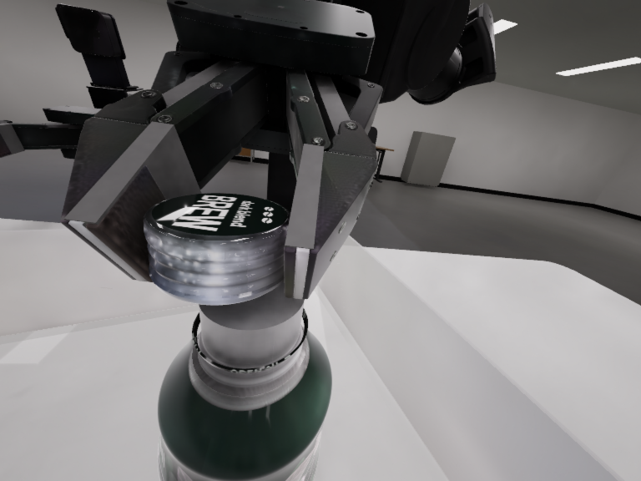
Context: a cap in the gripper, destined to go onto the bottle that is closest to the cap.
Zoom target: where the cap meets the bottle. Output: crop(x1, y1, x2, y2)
crop(60, 120, 350, 410)
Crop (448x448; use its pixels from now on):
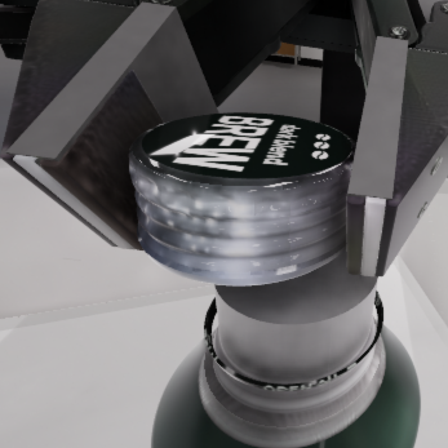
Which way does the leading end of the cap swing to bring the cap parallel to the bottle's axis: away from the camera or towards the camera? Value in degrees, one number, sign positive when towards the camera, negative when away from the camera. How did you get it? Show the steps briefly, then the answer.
Leading end at [259, 225]
10 mm back along its center line: [258, 179]
If it were straight, that would be at [258, 179]
The difference has a component of 0.5 px away from the camera
At about 2.4 px/mm, that's 0.5 / 2.4 = 0.2 mm
Its tail end leans asin(0.2 / 10) = 1° that way, so its leading end points towards the camera
Final answer: -1
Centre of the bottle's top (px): [301, 263]
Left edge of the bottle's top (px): [213, 268]
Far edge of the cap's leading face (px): [263, 183]
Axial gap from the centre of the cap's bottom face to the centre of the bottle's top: 9.7 mm
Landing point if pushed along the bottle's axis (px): [260, 264]
